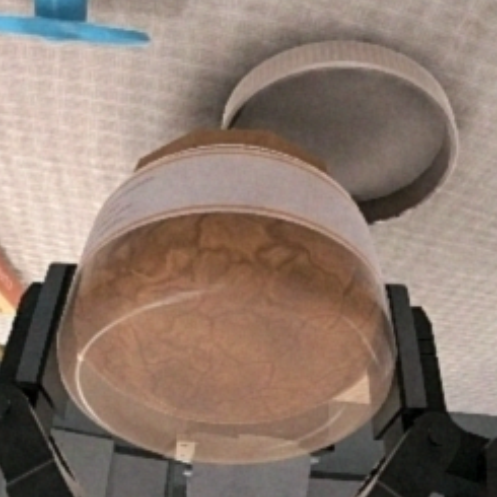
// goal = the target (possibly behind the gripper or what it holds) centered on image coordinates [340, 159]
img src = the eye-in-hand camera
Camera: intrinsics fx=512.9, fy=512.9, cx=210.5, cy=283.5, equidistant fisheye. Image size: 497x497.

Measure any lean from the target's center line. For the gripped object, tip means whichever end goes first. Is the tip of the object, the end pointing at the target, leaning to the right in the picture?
No
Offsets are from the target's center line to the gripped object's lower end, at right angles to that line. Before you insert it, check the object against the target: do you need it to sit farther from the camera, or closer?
Closer
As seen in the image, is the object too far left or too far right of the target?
Too far left
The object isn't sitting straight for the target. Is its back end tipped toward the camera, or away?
Toward
